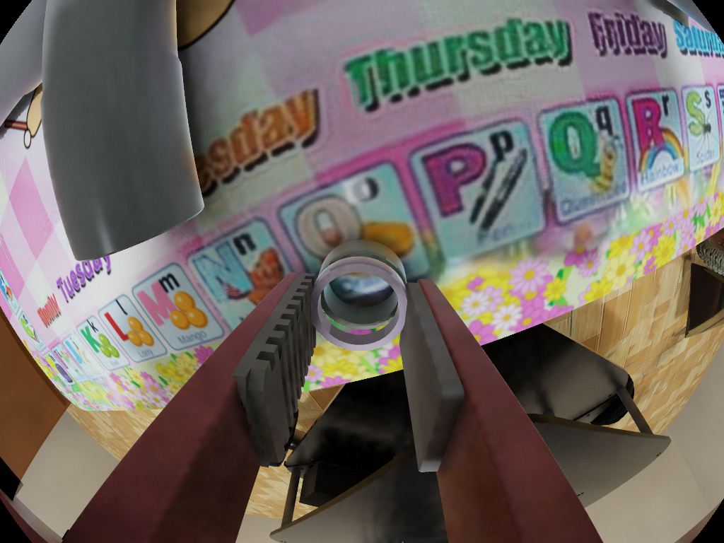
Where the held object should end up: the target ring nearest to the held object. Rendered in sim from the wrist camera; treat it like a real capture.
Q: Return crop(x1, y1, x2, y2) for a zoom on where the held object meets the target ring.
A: crop(260, 190, 450, 380)
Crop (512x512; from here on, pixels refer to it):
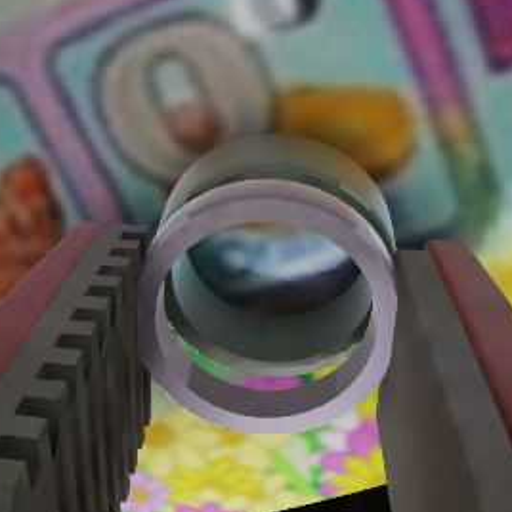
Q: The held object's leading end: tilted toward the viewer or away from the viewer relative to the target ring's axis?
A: away
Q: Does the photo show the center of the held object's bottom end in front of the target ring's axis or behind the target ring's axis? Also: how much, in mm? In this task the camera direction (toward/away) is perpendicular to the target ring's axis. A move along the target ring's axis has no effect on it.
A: in front, 0.3 mm
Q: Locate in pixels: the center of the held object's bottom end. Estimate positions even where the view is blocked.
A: (267, 301)
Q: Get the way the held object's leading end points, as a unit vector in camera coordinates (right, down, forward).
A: [0.03, -0.35, 0.94]
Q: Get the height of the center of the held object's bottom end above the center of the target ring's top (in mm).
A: 4.1 mm
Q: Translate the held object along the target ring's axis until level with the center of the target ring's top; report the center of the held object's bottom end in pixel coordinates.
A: (269, 278)
